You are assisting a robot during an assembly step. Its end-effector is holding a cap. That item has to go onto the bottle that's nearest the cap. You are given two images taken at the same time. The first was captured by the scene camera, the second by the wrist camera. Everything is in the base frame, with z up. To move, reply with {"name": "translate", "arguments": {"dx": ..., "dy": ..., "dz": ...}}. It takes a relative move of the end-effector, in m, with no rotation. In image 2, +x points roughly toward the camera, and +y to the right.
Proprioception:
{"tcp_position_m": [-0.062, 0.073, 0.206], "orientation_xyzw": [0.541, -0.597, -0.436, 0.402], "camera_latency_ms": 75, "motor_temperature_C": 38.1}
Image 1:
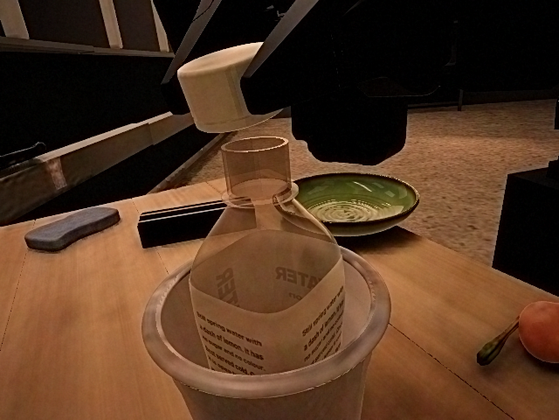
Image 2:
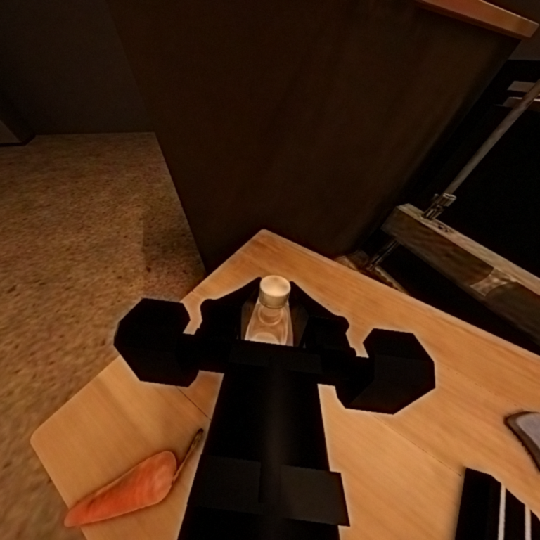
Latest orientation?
[0.541, -0.597, -0.436, 0.402]

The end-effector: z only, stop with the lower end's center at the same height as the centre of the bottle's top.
{"name": "translate", "arguments": {"dx": 0.000, "dy": 0.000, "dz": -0.011}}
